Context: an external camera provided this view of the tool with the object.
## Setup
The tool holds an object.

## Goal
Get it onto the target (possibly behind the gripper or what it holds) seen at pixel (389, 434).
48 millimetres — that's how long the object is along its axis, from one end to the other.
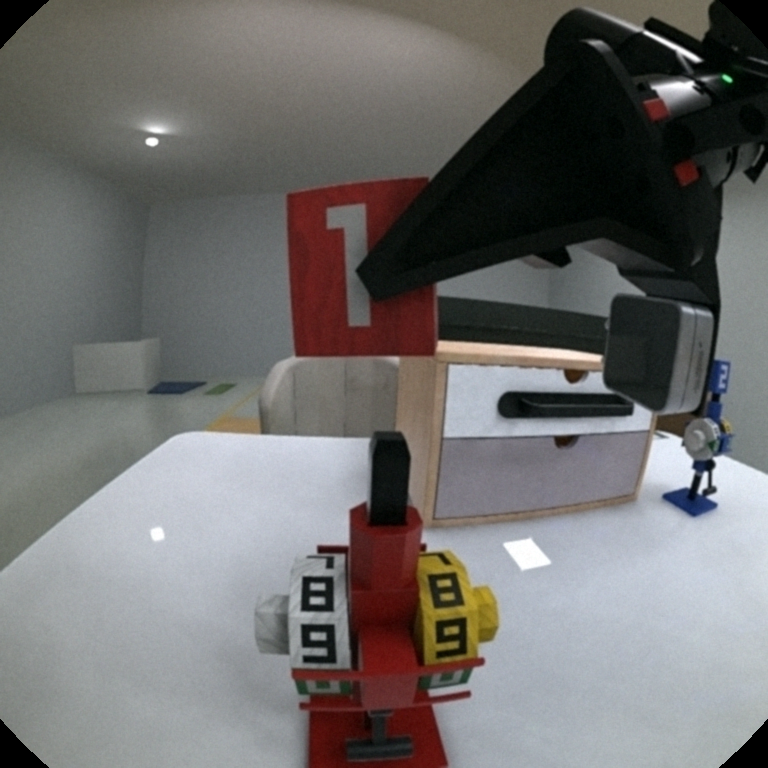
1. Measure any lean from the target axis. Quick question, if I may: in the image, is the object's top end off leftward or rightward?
It is off 5° leftward.
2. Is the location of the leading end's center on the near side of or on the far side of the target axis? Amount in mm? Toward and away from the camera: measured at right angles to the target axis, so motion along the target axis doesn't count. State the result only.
0 mm
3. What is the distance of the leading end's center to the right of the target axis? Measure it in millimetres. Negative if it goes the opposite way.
-7
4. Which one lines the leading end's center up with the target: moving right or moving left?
Right
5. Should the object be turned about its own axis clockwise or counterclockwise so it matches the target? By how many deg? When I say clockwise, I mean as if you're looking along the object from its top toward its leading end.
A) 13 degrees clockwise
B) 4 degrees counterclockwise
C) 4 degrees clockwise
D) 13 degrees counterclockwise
D
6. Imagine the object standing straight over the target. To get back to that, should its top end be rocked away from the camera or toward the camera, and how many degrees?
Away from the camera, 6 degrees.
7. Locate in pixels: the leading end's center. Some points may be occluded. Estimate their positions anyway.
(369, 350)
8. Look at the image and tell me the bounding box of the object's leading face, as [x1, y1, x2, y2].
[294, 345, 438, 357]
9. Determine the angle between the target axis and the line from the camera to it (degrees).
72
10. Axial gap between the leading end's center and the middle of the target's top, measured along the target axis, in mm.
26 mm
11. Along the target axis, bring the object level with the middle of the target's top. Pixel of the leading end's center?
(366, 433)
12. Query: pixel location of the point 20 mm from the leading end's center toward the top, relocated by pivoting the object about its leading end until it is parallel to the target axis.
(372, 283)
